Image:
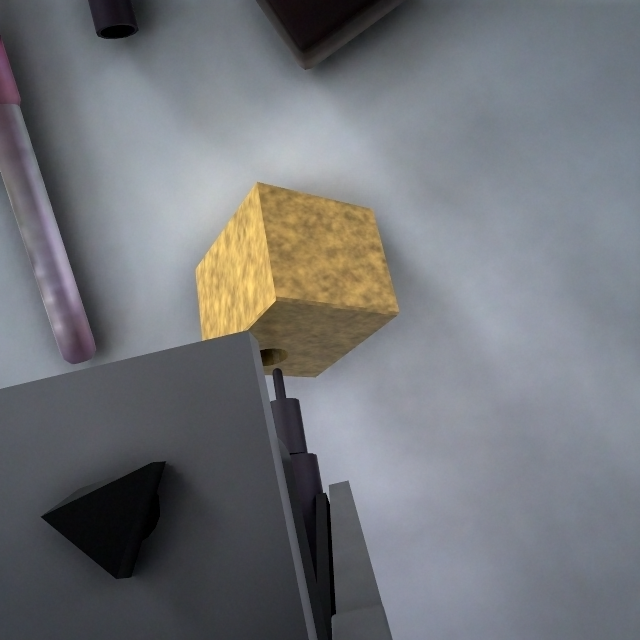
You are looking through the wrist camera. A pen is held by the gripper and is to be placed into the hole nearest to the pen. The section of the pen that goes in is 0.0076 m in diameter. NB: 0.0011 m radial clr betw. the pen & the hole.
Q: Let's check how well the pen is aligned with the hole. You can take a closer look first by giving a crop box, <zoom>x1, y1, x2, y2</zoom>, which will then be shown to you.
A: <zoom>220, 290, 360, 430</zoom>
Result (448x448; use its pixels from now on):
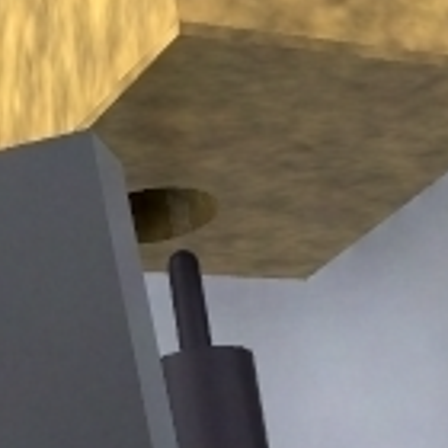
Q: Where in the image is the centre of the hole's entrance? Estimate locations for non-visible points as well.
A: (150, 216)
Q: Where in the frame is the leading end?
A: (180, 250)
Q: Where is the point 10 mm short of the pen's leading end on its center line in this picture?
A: (202, 388)
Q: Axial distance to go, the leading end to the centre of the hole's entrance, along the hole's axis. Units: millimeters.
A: 2.9 mm
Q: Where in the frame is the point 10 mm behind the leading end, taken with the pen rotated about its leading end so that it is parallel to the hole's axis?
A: (202, 386)
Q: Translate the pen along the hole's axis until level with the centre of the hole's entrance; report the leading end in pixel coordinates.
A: (175, 213)
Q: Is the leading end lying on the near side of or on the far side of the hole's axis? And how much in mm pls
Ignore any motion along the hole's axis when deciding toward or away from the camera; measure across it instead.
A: Far side, 0.1 mm
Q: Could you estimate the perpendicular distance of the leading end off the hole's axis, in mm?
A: 1.8 mm
